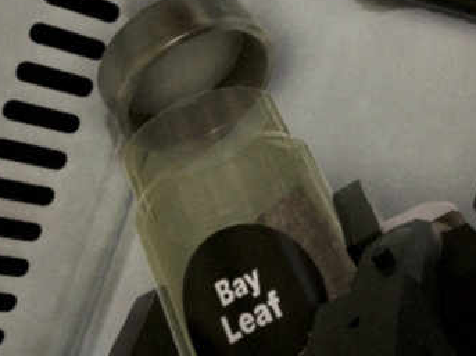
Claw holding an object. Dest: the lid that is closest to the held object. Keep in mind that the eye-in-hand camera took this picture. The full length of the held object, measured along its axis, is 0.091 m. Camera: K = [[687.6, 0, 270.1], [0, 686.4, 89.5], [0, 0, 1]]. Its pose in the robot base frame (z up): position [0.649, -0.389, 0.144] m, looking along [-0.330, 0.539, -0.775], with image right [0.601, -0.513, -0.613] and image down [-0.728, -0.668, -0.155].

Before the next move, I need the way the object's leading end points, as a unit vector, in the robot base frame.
[0.16, 0.99, 0.00]

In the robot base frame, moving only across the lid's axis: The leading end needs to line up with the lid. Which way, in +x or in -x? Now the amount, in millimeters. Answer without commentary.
+x, 4.0 mm

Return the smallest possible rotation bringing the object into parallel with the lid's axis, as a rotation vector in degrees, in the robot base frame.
[0, 0, 9]

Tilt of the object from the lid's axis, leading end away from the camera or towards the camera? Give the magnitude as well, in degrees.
Towards, 4 degrees

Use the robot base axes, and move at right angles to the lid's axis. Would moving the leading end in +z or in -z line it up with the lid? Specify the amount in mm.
-z, 5.1 mm

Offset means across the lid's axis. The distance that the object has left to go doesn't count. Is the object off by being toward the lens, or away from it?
Toward the lens, 2.4 mm.

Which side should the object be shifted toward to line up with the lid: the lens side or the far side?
the far side

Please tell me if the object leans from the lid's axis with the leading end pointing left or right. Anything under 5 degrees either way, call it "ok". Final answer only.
Right

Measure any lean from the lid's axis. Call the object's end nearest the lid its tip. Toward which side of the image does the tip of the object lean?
Right
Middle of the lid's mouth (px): [201, 92]
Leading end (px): [201, 136]
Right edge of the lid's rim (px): [266, 49]
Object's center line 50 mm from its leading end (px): [291, 339]
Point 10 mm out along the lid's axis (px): [220, 120]
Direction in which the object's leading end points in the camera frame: [-0.41, -0.78, 0.48]
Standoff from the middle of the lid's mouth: 12.4 mm
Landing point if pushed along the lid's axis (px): [177, 101]
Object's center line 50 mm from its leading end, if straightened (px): [319, 317]
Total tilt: 9 degrees
